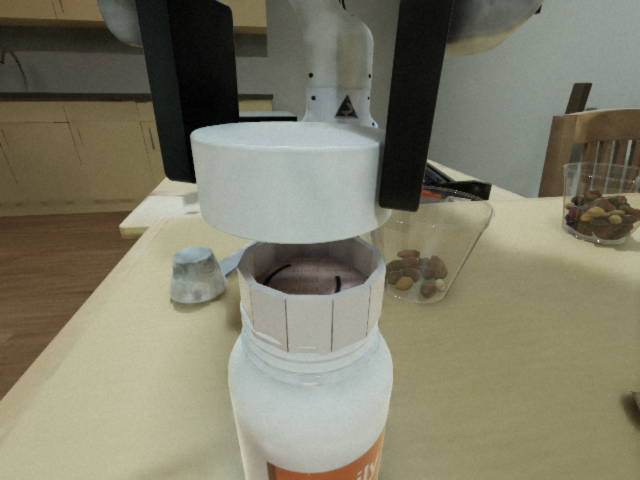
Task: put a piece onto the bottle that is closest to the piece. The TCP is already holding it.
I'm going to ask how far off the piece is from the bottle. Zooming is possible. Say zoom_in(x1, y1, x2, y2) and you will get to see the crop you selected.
zoom_in(120, 90, 480, 450)
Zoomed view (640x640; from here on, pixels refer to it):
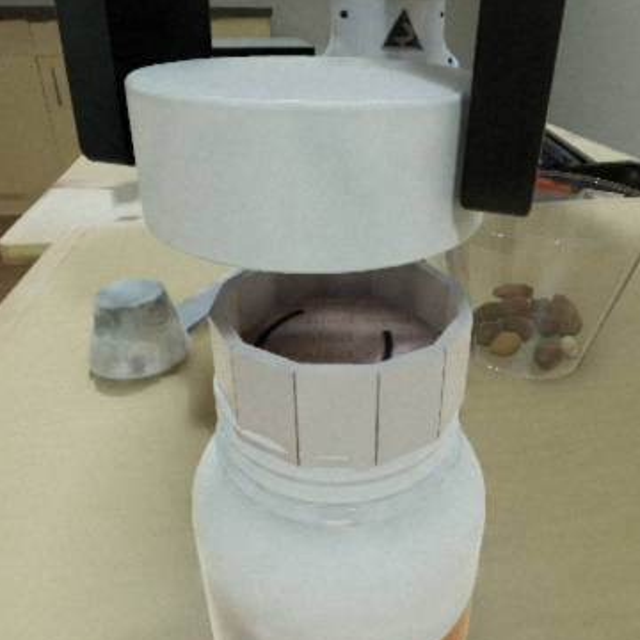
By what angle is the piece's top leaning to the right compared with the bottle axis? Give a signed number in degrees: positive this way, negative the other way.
+1
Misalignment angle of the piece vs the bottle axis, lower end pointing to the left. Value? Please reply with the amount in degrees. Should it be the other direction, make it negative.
+1
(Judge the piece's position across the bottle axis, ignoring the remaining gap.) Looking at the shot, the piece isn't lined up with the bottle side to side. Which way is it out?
Left
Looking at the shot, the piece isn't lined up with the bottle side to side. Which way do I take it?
Right
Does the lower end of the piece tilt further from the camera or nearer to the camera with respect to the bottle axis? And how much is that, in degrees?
1° further
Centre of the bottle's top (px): (341, 297)
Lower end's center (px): (316, 202)
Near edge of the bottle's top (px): (346, 376)
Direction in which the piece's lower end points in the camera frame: [-0.02, 0.90, 0.43]
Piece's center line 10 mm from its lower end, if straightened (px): (314, 127)
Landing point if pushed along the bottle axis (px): (318, 298)
